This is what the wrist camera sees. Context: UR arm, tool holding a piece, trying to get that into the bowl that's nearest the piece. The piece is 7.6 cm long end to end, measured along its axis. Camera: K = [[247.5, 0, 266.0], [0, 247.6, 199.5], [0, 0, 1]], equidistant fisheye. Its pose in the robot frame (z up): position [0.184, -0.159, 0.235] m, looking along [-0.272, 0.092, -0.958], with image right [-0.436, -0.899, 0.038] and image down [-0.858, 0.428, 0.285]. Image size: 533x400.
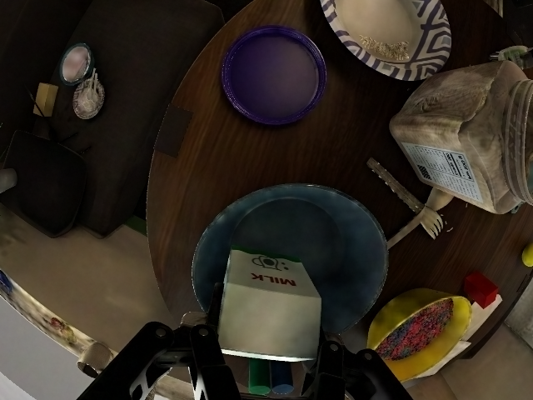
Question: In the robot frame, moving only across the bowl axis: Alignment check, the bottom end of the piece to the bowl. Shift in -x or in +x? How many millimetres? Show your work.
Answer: Move right ≈ 27.9 mm, along [-0.32, -0.95, 0.00]
Move away from the camera ≈ 21.8 mm, along [-0.95, 0.32, 0.00]
x: 27.9 × -0.32 + 21.8 × -0.95 = -29.6 mm
Answer: -x, 29.6 mm
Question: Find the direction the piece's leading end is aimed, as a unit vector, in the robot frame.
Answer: [-0.08, 0.10, -0.99]
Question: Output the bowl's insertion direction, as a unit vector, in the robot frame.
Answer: [0.00, 0.00, -1.00]
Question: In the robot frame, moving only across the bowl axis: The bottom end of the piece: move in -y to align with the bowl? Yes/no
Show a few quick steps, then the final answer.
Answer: Move right ≈ 27.9 mm, along [-0.32, -0.95, 0.00]
Move away from the camera ≈ 21.8 mm, along [-0.95, 0.32, 0.00]
y: 27.9 × -0.95 + 21.8 × 0.32 = -19.5 mm
Answer: Yes
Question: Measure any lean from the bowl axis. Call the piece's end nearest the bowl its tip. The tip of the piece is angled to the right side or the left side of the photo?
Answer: It is angled to the left side.
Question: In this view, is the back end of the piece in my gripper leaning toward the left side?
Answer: No
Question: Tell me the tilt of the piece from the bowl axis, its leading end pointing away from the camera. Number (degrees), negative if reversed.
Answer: +6
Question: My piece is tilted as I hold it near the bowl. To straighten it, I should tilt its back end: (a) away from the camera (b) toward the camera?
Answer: a
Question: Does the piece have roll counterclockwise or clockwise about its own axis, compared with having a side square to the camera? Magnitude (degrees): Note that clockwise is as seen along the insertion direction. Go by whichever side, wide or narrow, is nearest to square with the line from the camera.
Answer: Clockwise, 20°
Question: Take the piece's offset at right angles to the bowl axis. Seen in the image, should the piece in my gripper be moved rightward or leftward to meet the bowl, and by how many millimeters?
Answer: Rightward, 27.9 mm
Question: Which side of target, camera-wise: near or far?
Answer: Near.
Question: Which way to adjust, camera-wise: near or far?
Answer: Far.
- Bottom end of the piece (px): (258, 281)
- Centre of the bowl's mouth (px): (294, 285)
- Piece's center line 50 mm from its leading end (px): (264, 323)
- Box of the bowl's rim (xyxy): [195, 187, 385, 348]
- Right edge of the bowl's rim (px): (386, 267)
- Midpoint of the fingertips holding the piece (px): (261, 299)
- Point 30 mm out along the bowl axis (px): (300, 308)
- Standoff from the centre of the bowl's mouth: 18.9 mm
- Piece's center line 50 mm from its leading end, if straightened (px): (259, 330)
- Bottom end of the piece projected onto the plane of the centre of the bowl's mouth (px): (258, 268)
